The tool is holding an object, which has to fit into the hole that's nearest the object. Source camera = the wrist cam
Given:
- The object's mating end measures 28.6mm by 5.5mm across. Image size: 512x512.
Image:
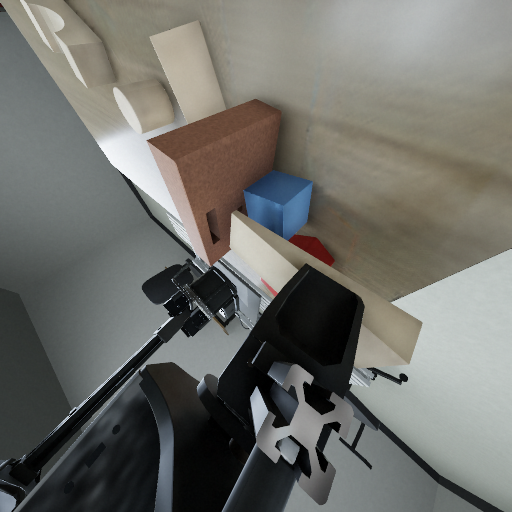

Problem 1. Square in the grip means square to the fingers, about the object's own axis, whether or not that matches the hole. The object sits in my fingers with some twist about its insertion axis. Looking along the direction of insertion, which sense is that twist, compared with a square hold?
Clockwise
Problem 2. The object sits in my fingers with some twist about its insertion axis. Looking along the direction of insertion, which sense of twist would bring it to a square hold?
Counterclockwise
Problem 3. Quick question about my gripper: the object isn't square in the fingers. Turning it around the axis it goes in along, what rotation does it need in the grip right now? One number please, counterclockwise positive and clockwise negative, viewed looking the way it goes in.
7.7°
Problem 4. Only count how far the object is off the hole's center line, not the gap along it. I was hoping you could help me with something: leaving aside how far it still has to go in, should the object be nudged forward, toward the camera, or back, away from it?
back
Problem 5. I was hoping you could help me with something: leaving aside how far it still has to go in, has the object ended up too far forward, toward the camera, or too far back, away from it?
forward
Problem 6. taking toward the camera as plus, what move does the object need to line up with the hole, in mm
-2 mm
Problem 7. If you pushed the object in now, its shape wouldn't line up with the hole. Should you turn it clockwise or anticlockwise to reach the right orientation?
Turn it anticlockwise.
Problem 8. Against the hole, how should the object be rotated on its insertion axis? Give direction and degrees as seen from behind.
Anticlockwise 6.9°
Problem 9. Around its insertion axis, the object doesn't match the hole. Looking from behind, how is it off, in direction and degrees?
Clockwise by 6.9°
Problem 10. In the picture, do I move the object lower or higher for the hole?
Move it lower in the picture.
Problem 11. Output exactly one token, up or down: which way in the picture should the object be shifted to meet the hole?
down
